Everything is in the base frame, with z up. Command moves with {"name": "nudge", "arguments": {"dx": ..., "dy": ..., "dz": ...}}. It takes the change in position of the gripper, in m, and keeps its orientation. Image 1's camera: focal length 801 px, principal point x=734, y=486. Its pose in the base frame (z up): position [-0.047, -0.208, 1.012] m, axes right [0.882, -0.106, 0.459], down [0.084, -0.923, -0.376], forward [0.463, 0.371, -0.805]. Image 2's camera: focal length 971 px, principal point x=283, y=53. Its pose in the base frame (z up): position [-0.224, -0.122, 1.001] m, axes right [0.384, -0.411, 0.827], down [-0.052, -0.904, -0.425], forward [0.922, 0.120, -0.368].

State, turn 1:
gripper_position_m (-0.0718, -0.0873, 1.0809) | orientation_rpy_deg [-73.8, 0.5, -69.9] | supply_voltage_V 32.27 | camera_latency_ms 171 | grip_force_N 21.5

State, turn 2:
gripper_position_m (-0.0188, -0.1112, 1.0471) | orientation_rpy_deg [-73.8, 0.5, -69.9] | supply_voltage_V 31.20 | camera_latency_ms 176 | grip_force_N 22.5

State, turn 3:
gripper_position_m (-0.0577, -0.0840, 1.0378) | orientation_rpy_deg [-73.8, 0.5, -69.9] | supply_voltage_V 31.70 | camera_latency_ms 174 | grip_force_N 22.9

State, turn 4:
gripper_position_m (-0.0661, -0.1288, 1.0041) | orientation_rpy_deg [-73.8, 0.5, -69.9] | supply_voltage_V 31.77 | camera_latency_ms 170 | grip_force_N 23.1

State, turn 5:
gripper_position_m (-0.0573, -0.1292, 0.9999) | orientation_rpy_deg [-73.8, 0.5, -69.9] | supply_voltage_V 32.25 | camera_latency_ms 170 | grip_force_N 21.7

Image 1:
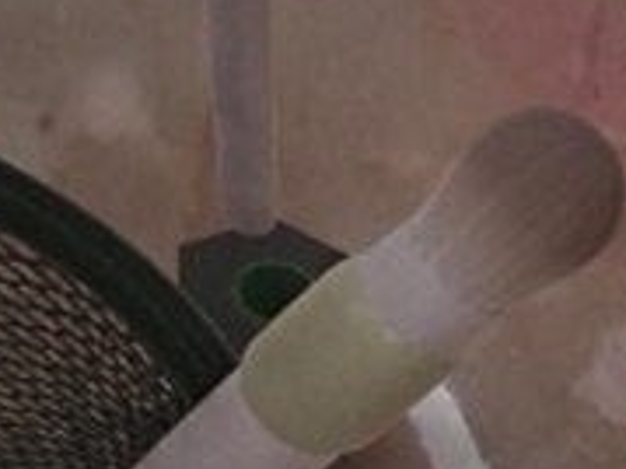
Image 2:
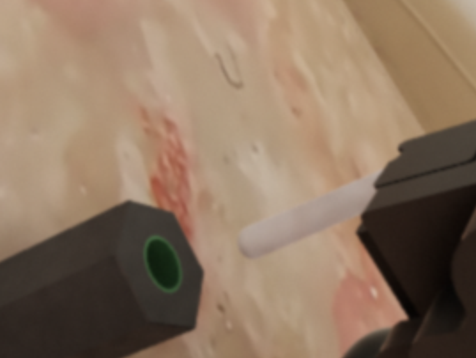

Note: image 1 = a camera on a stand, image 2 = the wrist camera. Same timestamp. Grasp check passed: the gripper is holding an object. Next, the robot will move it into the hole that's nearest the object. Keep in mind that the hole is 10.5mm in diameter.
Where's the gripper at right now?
(-0.0573, -0.1292, 0.9999)
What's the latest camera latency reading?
170 ms
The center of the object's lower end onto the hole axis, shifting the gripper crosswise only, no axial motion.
{"name": "nudge", "arguments": {"dx": 0.0028, "dy": 0.0030, "dz": 0.0000}}
